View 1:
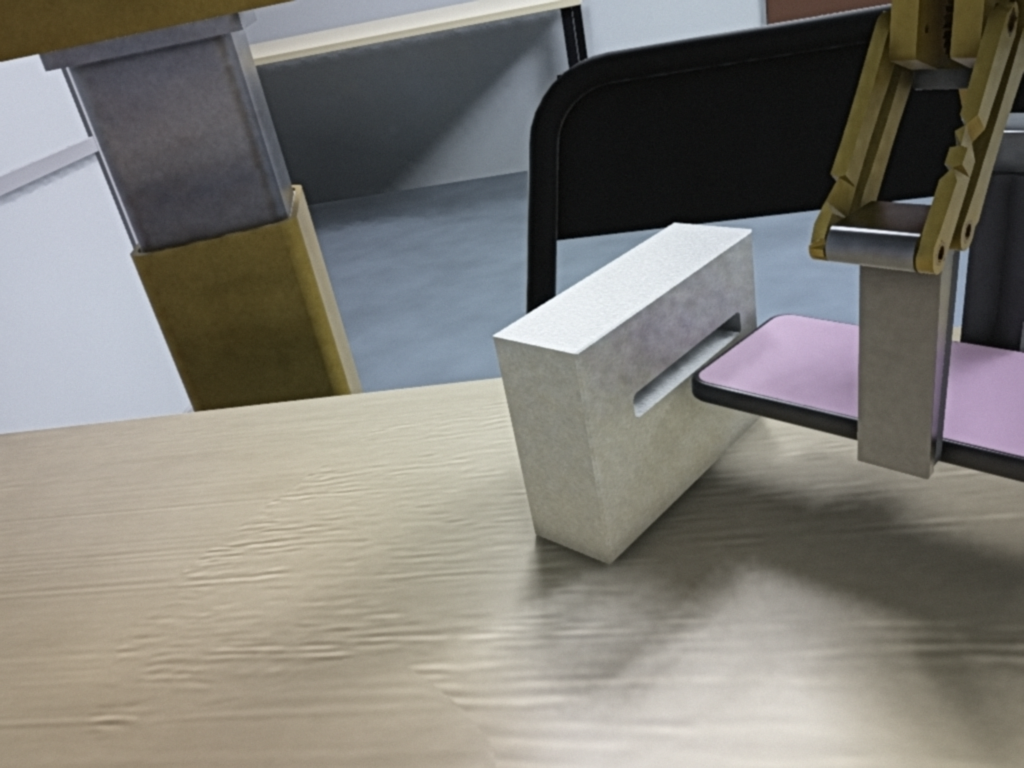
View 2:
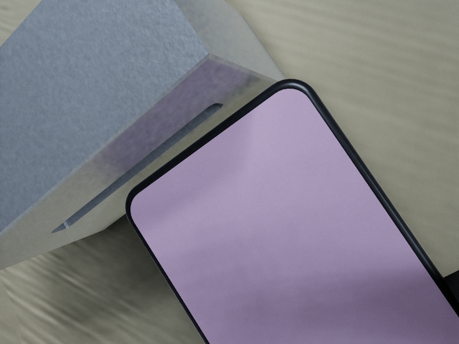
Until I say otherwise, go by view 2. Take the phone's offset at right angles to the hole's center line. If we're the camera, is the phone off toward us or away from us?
toward us
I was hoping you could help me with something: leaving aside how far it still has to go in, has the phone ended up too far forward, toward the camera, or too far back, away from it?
forward
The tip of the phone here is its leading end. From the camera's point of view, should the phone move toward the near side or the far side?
Toward the far side.
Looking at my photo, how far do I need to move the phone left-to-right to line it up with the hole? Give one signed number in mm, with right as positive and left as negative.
-25 mm
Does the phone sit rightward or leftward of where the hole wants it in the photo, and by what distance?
Rightward, 25 mm
